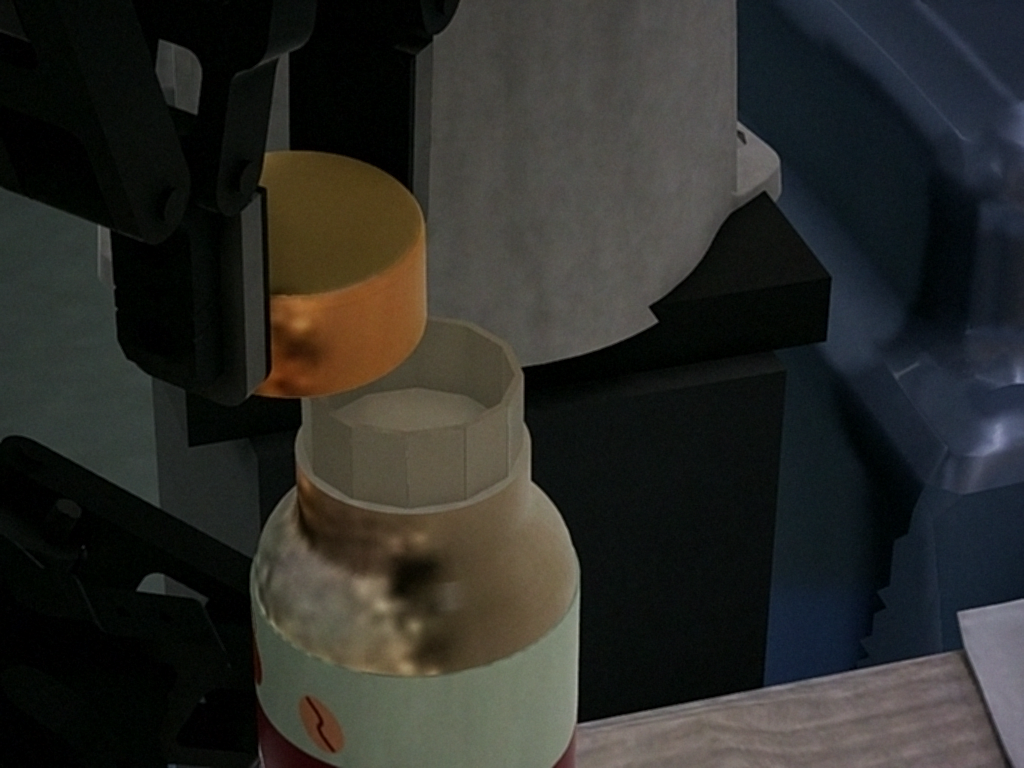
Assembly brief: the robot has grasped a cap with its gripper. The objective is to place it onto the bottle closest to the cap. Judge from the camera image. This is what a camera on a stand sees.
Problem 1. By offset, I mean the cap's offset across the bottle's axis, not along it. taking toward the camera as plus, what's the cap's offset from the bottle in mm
-4.9 mm

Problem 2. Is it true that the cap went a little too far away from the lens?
Yes

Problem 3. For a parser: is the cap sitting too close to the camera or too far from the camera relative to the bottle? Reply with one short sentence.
It is too far from the camera.

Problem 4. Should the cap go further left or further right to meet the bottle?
right

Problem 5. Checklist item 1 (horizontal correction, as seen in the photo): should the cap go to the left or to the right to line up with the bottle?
Right

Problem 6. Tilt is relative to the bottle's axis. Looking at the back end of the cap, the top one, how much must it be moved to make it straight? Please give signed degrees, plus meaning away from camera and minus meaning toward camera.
+5°
